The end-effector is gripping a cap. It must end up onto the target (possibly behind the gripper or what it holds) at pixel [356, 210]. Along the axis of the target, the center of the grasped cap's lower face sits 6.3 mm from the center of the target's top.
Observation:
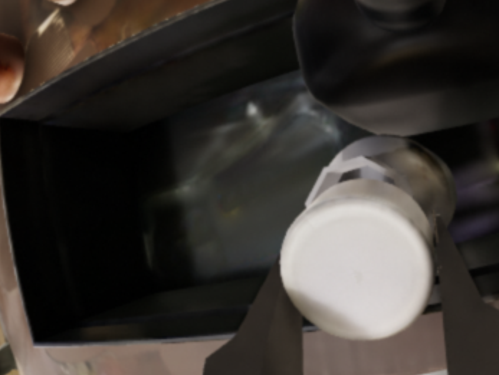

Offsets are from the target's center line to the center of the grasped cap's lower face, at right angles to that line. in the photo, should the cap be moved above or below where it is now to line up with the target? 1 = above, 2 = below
1
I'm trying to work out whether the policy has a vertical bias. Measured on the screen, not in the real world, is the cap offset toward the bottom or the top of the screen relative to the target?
Bottom
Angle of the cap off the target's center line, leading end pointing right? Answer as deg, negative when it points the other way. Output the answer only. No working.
-7
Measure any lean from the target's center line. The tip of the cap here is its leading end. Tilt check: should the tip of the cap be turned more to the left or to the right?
right
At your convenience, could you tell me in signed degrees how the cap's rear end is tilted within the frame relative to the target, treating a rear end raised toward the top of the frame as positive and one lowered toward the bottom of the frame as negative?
-11°
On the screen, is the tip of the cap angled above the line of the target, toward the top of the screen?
Yes
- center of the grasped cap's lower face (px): (366,244)
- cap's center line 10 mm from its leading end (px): (362,259)
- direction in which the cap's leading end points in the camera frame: [0.12, -0.23, 0.97]
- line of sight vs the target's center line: 15 deg
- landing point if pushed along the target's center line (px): (372,240)
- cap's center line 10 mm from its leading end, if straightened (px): (356,251)
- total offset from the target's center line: 8 mm
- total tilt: 13 deg
